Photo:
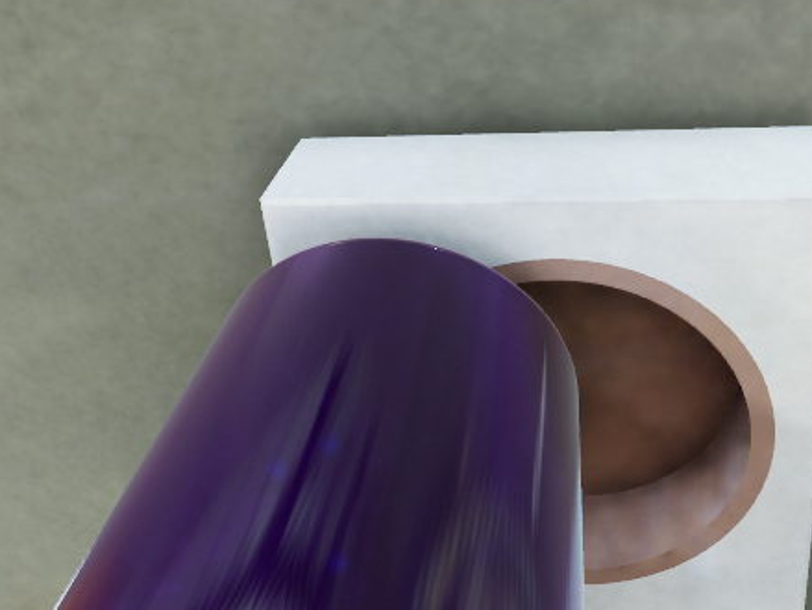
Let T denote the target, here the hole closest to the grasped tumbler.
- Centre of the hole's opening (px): x=563, y=436

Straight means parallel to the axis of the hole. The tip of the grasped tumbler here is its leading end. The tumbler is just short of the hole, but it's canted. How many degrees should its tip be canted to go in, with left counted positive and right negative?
-2°

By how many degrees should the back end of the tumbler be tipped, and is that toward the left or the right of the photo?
2°, toward the left.
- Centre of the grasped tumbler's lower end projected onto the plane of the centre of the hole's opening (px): x=402, y=369
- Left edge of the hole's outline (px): x=386, y=399
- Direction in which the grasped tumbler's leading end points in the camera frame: [0.12, -0.56, 0.82]
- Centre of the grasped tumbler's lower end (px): x=398, y=379
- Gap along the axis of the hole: 3.4 mm

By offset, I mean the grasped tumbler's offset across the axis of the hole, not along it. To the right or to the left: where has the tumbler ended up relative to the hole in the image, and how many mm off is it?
To the left, 33.1 mm

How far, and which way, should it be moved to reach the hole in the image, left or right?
33.1 mm right
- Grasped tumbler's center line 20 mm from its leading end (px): x=379, y=454
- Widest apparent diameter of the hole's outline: 367 px
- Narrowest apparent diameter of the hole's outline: 286 px
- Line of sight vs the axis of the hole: 39°

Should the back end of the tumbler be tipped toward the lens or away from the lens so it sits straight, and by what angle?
Toward the lens, 4°

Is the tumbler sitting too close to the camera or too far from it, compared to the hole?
Too close

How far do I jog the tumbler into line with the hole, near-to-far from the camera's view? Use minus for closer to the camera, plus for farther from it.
+8.0 mm
